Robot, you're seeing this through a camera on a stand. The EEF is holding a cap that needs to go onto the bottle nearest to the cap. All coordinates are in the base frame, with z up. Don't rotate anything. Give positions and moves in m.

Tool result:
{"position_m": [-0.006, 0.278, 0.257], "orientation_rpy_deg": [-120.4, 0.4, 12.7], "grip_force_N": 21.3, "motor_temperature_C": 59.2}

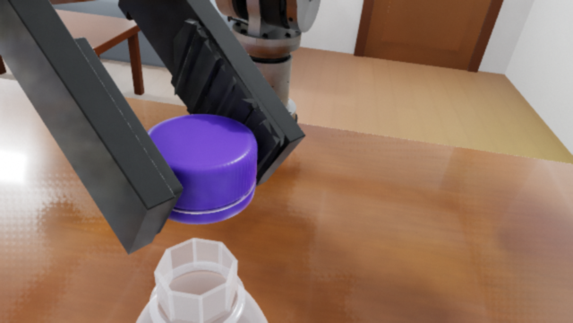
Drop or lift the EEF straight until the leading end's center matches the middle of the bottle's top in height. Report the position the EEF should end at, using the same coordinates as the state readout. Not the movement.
[-0.006, 0.278, 0.231]

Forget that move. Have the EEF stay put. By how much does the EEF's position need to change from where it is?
[0.000, 0.000, 0.000]
